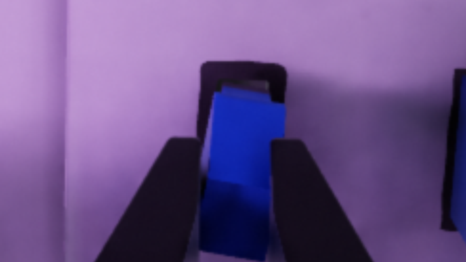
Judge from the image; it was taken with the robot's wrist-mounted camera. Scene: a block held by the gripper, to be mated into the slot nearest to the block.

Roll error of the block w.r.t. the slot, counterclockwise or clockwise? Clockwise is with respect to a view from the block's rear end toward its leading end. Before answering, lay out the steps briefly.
Across its leading end, its midline runs from (211, 142) to (256, 150)
Matched to the slot, that would run from (210, 145) to (257, 147)
So it's rolled about 8° clockwise
Answer: Clockwise
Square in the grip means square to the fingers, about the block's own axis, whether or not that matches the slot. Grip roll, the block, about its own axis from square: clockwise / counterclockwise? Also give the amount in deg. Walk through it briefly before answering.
Across its leading end, its midline runs from (211, 142) to (256, 150)
Square in the fingers, that would run from (210, 145) to (257, 146)
So it's rolled about 10° clockwise
Answer: Clockwise, 10 degrees
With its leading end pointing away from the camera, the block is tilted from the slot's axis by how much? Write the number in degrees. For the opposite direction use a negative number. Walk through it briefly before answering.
If it were straight, the block would be seen about 16° from end-on
It's seen about 21° from end-on
Its rear end leans 21 - 16 = 5° away from the camera, so its leading end points towards the camera
Answer: -5
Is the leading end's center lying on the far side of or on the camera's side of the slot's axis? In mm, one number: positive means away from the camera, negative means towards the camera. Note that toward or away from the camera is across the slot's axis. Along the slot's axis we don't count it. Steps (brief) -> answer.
Leading end at (233, 146), slot at (239, 145)
Gap along the axis ≈ 1.7 mm
Pushed straight in, it lands at (233, 143)
Its miss has a component of 2.7 px towards the camera
Scale that way ≈ 6.74 px/mm
Offset = 2.7 / 6.74 = 0.4 mm
Answer: -0.4
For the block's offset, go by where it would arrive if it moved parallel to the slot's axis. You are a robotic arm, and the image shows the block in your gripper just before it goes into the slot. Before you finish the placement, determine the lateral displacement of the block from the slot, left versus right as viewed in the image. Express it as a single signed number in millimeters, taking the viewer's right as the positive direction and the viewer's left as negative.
-0.8 mm
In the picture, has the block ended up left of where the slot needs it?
Yes
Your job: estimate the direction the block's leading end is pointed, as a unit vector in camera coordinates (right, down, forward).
[0.03, -0.33, 0.94]
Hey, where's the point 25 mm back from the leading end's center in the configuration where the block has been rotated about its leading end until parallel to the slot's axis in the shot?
(234, 201)
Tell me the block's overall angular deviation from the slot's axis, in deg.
5 degrees
